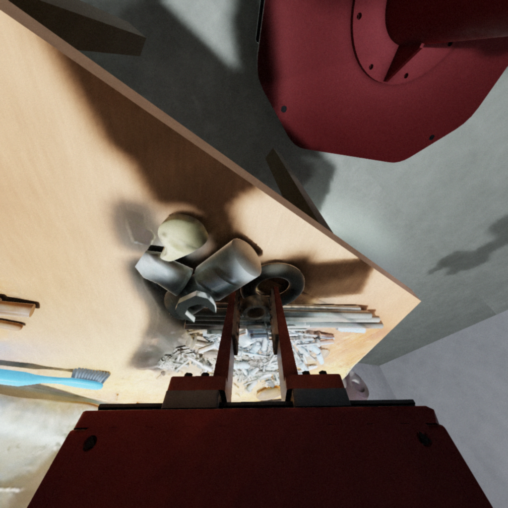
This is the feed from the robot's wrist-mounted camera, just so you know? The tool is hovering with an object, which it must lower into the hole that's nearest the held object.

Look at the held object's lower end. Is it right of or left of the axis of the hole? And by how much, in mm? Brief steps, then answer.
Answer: Leading end at (254, 303), hole at (273, 292)
Gap along the axis ≈ 3.4 mm
Pushed straight in, it lands at (254, 300)
Its miss has a component of 20.7 px left
Scale that way ≈ 1.26 px/mm
Offset = 20.7 / 1.26 = 16.4 mm
Answer: 16.4 mm left
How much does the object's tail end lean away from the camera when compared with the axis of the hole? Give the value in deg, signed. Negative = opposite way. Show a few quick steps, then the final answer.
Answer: If it were straight, the object would be seen about 55° from end-on
It's seen about 56° from end-on
Its tail end leans 56 - 55 = 1° away from the camera, so its leading end points toward the camera
Answer: 1
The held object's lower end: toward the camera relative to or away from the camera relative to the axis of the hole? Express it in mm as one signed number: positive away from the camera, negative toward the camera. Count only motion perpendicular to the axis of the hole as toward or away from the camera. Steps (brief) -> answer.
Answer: Leading end at (254, 303), hole at (273, 292)
Gap along the axis ≈ 3.4 mm
Pushed straight in, it lands at (254, 300)
Its miss has a component of 4.7 px away from the camera
Scale that way ≈ 0.77 px/mm
Offset = 4.7 / 0.77 = 6.1 mm
Answer: 6.1
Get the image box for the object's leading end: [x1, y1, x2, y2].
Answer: [240, 294, 268, 311]
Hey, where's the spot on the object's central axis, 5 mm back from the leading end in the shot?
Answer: (255, 309)
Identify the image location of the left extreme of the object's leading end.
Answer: (240, 306)
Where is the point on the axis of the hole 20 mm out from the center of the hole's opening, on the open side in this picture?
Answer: (278, 314)
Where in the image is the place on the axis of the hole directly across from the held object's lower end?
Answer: (274, 295)
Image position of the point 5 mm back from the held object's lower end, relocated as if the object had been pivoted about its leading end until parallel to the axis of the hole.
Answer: (255, 309)
